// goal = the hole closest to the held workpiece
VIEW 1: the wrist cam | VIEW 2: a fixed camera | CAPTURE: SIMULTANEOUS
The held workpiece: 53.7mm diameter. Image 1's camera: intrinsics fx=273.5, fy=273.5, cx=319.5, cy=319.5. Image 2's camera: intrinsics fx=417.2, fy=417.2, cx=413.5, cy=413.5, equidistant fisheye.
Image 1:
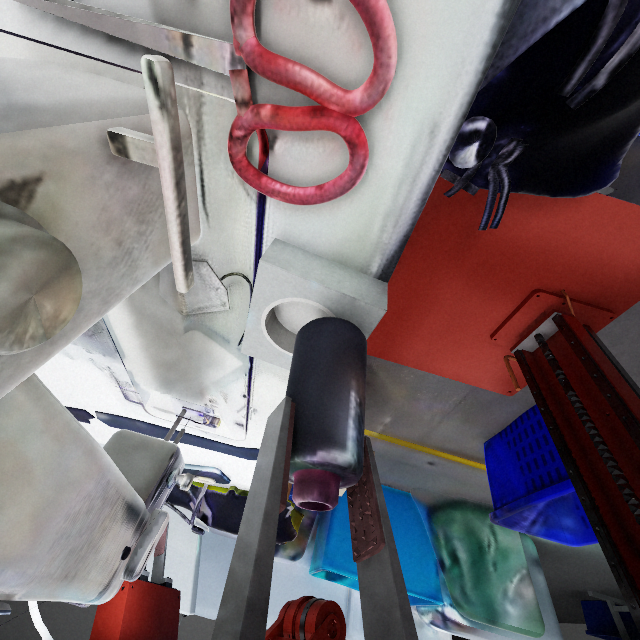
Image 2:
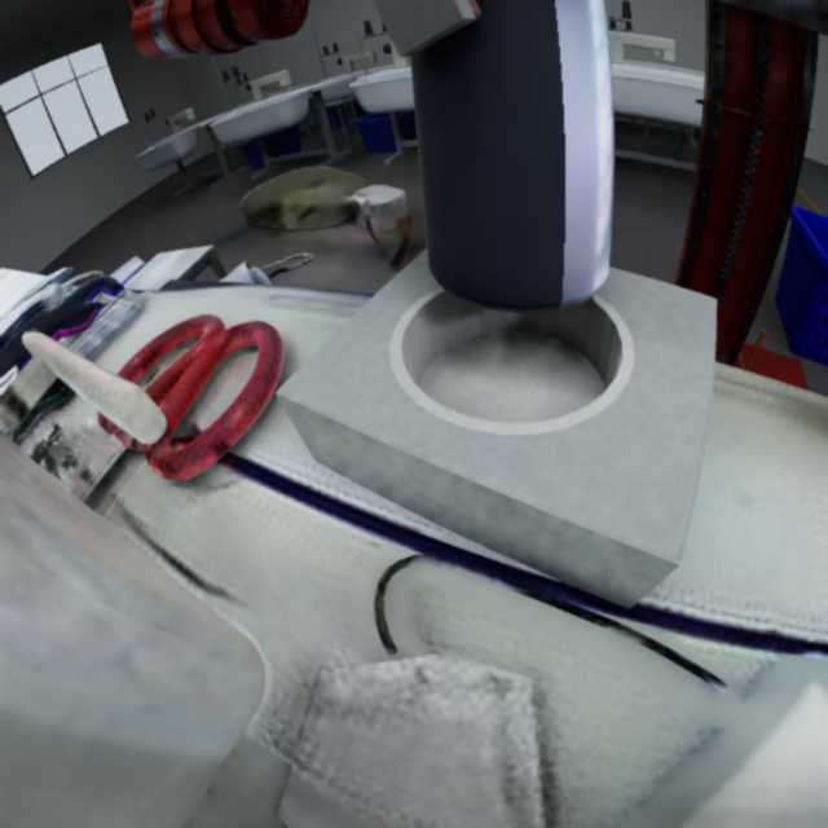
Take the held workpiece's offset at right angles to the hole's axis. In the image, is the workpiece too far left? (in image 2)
No
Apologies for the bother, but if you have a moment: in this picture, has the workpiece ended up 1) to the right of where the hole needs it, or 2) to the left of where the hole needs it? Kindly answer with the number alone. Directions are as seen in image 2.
1
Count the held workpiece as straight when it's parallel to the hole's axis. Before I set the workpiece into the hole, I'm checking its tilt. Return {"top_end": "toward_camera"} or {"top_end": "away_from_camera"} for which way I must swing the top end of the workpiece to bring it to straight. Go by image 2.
{"top_end": "toward_camera"}
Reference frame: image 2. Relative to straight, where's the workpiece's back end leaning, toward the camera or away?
It's leaning away from the camera.
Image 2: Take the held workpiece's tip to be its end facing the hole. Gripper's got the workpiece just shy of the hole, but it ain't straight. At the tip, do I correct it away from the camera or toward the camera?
Away
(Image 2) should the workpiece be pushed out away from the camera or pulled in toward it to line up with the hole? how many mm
pulled in toward the camera, 24.6 mm
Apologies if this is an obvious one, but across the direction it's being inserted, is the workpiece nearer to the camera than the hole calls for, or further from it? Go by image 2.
further
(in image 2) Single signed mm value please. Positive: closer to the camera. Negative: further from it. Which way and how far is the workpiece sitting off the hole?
-24.6
